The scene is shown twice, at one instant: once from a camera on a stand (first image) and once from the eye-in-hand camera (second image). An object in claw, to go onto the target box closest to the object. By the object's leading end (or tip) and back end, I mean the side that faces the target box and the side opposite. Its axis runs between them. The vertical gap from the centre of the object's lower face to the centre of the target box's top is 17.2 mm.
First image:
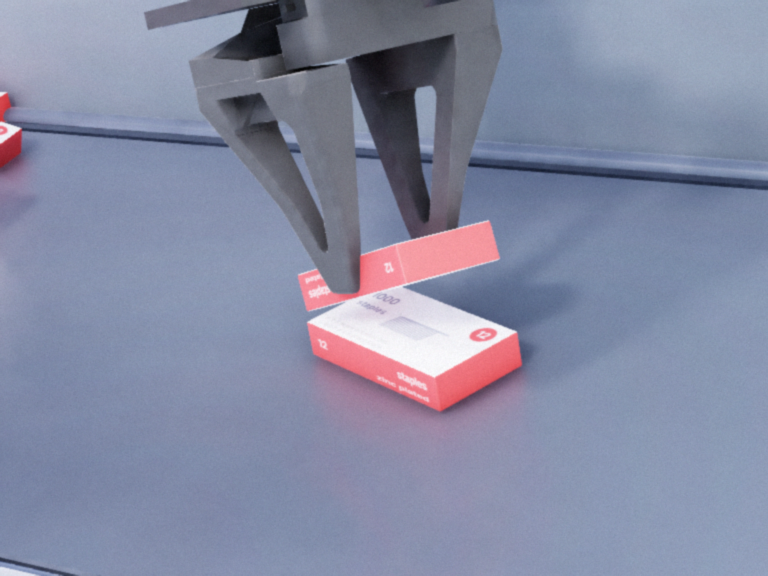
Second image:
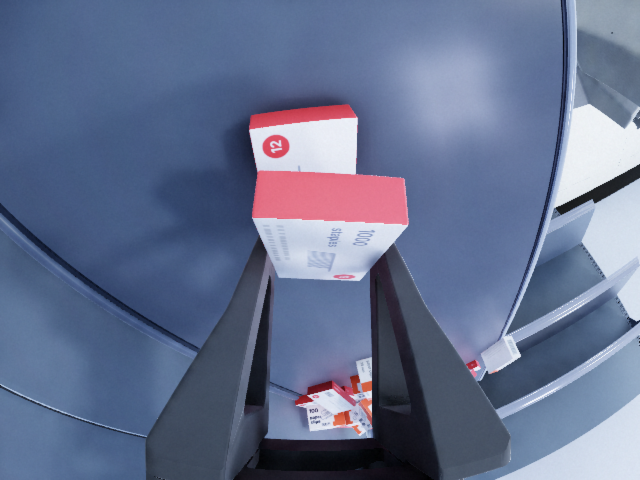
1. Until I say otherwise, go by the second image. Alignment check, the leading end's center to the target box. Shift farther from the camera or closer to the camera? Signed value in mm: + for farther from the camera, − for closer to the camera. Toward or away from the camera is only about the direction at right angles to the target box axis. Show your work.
The second image: leading end at (324, 223), target box at (310, 201)
The first image: leading end at (400, 286), target box at (409, 326)
Let g be the gap along the axis, d the offset away from the second image's camera, and s the offset to the right in the second image
s ≈ 3.4 mm
In the second image it looks 8.6 mm out along the axis: 0.63 g + 0.77 d - 0.02 s = 8.6
In the first image it looks 13.2 mm out along the axis: 0.89 g + 0.34 d - 0.3 s = 13.2
Solving: g = 17.0 mm, d = -2.6 mm
=> 2.6
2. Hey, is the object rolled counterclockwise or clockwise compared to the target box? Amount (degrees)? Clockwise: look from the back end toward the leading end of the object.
4° clockwise
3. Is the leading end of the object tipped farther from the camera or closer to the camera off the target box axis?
closer
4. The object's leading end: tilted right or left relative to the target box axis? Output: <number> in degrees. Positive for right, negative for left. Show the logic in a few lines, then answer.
Leading end at (324, 223)
10 mm back along its center line: (323, 251)
If it were straight, that would be at (329, 245)
The difference has a component of 6.9 px left
At about 3.07 px/mm, that's 6.9 / 3.07 = 2.2 mm
Its back end leans asin(2.2 / 10) = 13° that way, so its leading end points right
=> 13
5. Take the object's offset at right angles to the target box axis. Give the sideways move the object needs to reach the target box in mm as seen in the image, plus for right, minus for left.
-3.4 mm
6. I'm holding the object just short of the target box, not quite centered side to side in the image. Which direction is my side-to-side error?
Rightward.
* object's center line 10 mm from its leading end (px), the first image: (392, 256)
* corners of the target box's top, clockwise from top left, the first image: (304, 320), (387, 278), (519, 331), (434, 378)
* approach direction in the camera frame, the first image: [0.16, 0.89, 0.44]
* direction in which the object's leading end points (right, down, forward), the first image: [0.26, 0.97, -0.01]
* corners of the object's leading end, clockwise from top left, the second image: (257, 169), (404, 177), (359, 253), (280, 249)
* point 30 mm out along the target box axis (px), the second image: (321, 259)
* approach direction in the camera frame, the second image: [-0.15, -0.72, 0.68]
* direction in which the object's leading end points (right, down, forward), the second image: [0.03, -0.95, 0.32]
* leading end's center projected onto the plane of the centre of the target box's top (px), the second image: (317, 193)
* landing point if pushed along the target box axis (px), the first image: (408, 332)
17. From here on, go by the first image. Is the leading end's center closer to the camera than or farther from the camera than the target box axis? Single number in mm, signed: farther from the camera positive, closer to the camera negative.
-4.4
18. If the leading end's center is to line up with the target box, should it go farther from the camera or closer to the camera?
farther
